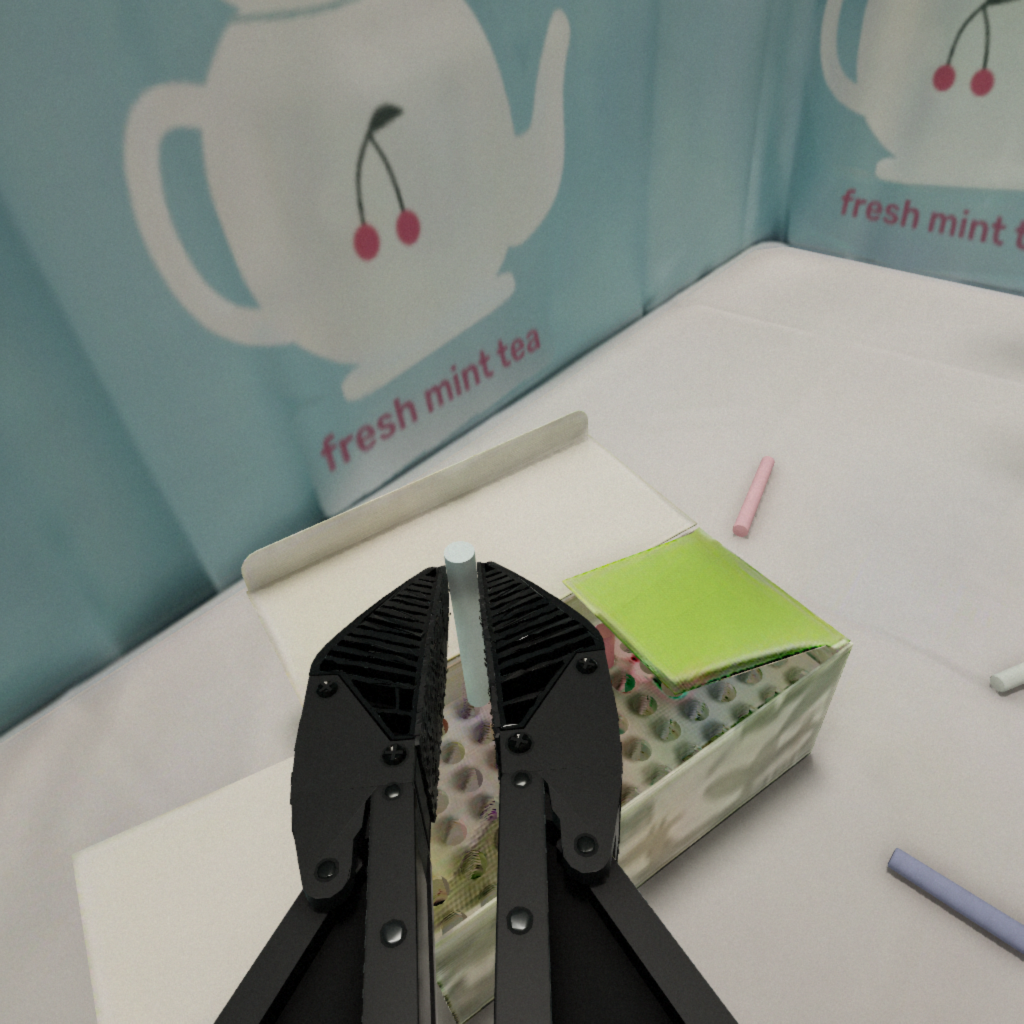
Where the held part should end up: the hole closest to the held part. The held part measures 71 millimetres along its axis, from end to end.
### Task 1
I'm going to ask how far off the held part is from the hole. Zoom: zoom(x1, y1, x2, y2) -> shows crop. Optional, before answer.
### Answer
zoom(420, 640, 570, 790)
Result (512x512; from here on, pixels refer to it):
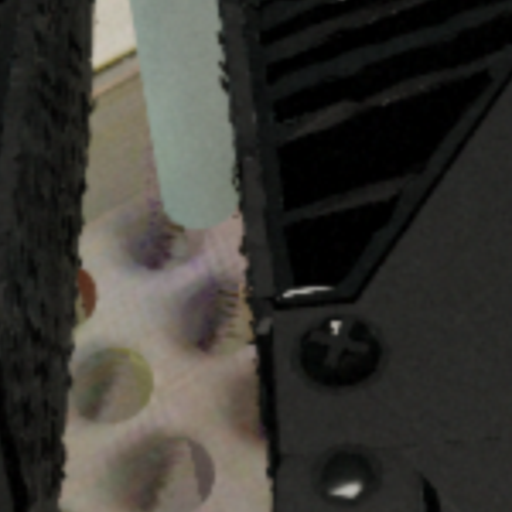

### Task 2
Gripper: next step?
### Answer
It's lined up and straight, so slide it straight in.

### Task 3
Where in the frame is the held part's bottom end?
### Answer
[201, 197]

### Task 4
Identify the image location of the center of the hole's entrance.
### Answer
[222, 317]

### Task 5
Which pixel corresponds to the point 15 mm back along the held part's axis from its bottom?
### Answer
[189, 108]

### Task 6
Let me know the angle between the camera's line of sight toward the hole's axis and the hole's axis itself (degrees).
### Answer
32

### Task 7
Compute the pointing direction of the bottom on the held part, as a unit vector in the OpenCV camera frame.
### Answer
[0.05, 0.75, 0.66]

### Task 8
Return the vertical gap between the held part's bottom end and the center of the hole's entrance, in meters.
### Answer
0.022

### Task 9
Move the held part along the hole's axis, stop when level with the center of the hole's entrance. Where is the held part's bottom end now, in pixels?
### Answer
[223, 319]

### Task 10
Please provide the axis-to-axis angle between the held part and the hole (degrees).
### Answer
2
